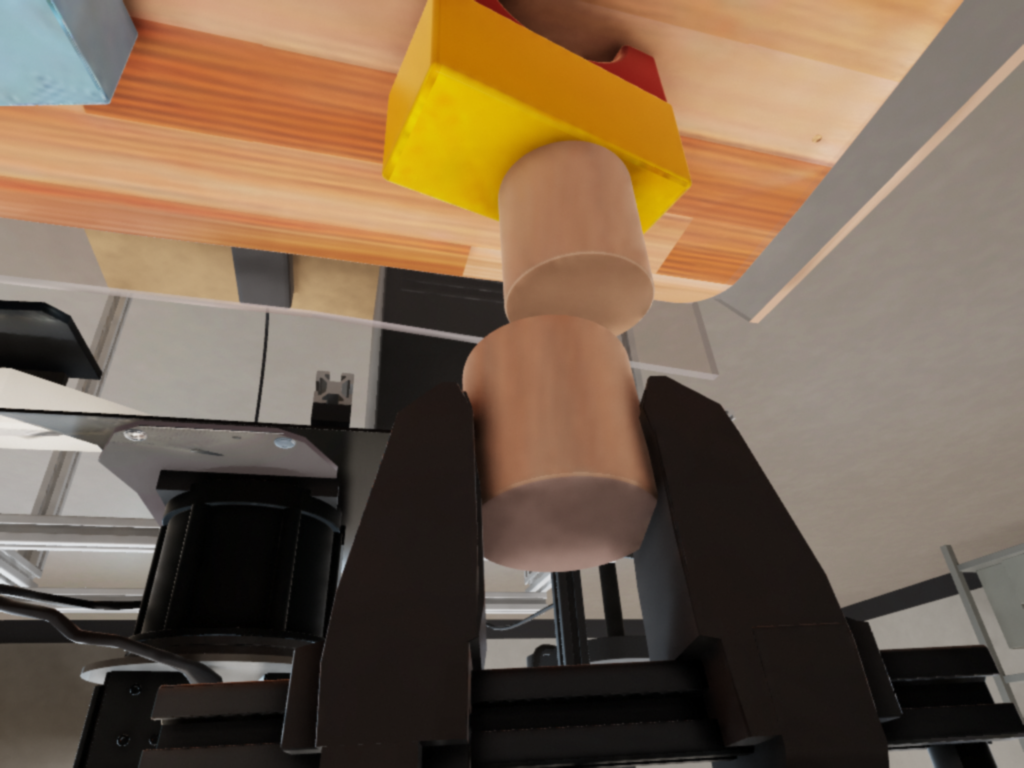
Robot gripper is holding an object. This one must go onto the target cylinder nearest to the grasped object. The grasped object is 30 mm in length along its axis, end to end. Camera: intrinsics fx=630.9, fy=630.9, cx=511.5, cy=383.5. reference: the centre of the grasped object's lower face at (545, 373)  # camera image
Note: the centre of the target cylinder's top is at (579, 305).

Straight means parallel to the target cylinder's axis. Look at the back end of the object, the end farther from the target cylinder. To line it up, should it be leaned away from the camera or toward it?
Away
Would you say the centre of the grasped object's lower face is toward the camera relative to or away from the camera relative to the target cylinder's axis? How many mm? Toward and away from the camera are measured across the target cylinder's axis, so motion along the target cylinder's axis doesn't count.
toward, 2.2 mm
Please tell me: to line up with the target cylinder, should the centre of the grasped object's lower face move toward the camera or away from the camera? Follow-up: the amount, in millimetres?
away, 2.2 mm
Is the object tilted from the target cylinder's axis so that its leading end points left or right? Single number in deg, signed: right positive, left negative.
-2
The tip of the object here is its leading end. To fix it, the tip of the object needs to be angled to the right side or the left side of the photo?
It needs to be angled to the right side.
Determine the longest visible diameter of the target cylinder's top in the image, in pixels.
152 px
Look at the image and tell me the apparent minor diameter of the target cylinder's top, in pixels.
93 px
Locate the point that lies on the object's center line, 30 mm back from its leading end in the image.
(564, 527)
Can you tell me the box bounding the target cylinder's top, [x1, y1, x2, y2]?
[504, 252, 655, 347]
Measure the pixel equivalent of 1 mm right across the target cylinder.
5.3
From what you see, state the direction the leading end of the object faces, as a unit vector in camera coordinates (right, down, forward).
[-0.06, -0.75, 0.66]
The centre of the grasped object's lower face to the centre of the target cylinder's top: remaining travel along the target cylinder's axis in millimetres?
15.8 mm
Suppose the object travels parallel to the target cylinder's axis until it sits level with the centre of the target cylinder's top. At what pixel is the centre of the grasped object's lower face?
(538, 303)
